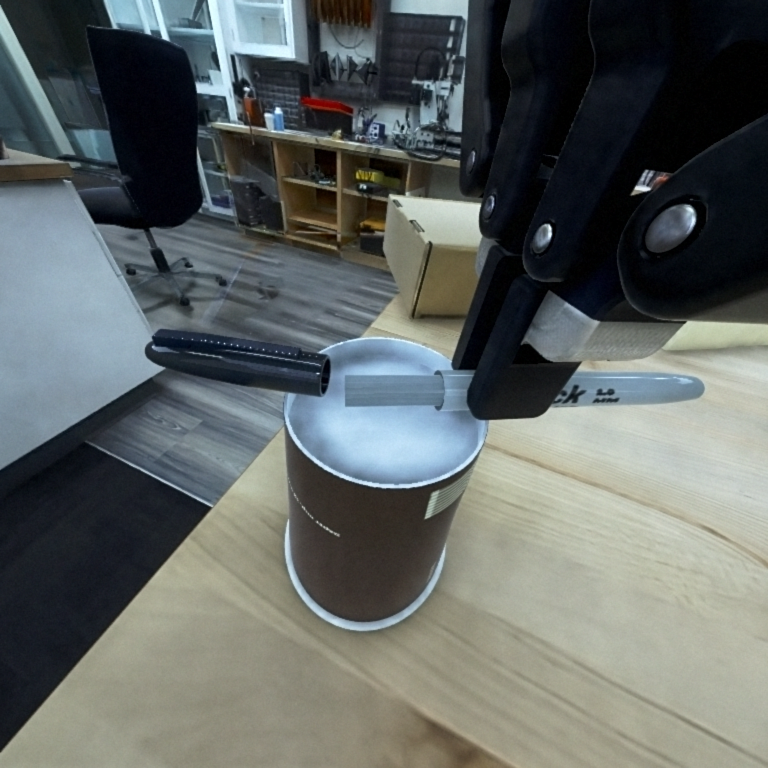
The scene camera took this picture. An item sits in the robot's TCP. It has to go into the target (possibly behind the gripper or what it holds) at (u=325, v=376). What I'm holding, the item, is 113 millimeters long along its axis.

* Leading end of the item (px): (345, 391)
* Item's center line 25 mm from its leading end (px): (432, 390)
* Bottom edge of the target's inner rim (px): (323, 394)
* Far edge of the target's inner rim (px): (329, 377)
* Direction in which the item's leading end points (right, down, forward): [-0.99, 0.01, -0.12]
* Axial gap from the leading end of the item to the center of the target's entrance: 6 mm
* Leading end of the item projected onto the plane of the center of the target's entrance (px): (322, 387)
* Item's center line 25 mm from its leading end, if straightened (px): (434, 404)
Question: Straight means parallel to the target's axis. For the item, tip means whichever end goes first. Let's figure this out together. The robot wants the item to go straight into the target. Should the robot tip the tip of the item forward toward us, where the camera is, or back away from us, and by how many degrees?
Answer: Back away from us, 8 degrees.
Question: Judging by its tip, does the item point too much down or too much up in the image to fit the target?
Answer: down
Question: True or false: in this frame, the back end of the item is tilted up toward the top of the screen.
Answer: True
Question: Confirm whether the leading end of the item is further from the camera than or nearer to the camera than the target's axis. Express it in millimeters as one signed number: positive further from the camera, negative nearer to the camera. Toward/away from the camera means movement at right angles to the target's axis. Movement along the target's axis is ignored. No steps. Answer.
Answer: -2
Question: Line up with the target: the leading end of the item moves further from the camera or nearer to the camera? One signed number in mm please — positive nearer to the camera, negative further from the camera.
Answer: -2
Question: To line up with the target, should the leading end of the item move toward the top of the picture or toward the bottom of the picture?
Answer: Up
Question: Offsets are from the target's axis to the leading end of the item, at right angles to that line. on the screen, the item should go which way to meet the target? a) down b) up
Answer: b
